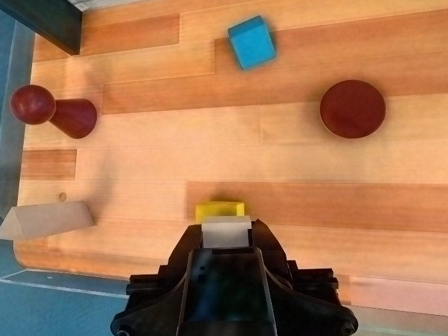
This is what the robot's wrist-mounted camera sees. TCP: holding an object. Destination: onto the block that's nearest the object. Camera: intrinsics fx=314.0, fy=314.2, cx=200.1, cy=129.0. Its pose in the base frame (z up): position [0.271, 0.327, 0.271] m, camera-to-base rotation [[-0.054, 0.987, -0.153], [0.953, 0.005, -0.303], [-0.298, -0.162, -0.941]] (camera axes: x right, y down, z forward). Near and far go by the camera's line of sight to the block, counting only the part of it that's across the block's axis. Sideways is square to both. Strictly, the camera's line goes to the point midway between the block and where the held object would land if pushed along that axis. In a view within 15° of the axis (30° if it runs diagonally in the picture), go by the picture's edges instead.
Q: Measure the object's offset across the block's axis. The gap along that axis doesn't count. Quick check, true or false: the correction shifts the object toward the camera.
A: False
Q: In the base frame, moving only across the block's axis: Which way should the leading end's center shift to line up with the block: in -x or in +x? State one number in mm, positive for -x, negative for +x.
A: 5.2
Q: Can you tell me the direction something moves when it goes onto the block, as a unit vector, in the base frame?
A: [0.00, 0.00, -1.00]
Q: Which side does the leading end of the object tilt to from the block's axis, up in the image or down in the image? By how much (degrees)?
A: 14.8° up
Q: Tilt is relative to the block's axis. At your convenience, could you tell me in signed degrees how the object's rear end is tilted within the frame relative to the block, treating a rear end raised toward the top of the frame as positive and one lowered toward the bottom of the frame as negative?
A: -14.8°
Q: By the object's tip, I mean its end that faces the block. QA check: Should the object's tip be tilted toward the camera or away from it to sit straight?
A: The tip should be tilted 5.8° toward the camera.
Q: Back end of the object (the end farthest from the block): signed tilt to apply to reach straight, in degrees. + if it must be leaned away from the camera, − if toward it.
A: 5.8°
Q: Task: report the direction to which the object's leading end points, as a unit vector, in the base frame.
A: [-0.15, -0.23, -0.96]
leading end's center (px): [227, 239]
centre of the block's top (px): [215, 226]
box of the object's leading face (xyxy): [203, 215, 251, 262]
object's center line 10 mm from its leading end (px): [227, 245]
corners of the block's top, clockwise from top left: [194, 203], [237, 204], [237, 251], [194, 247]
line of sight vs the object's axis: 19.0°
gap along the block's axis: 12.0 mm
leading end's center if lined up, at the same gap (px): [210, 228]
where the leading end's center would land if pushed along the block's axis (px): [231, 236]
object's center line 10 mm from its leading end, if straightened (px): [223, 242]
